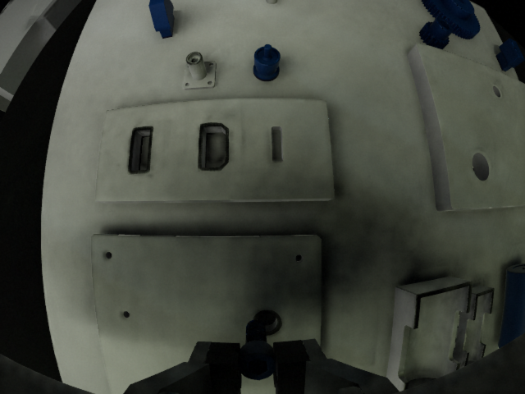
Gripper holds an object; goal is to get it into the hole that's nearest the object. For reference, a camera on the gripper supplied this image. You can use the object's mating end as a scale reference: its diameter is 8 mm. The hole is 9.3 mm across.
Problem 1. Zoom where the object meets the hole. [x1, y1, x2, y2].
[200, 280, 300, 380]
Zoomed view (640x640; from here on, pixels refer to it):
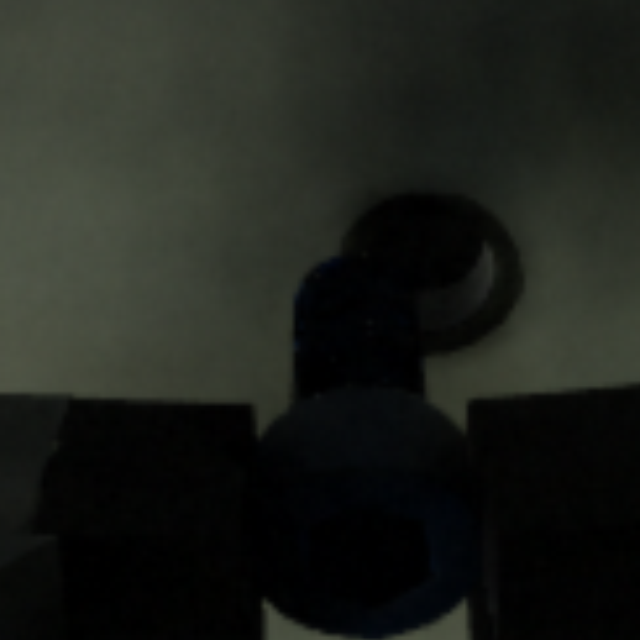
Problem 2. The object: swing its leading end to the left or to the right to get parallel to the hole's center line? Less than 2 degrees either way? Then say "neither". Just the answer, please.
neither
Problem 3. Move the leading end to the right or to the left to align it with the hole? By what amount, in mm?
Right, 5.1 mm
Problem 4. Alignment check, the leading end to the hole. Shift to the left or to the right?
Right
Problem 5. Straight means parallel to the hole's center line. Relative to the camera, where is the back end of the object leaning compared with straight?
Away from the camera
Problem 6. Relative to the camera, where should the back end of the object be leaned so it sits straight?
Toward the camera
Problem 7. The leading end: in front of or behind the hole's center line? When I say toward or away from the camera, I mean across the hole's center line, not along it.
In front
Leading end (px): [355, 300]
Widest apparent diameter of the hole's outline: 134 px
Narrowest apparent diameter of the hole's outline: 120 px
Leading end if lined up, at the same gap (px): [432, 304]
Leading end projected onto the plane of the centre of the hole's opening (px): [354, 271]
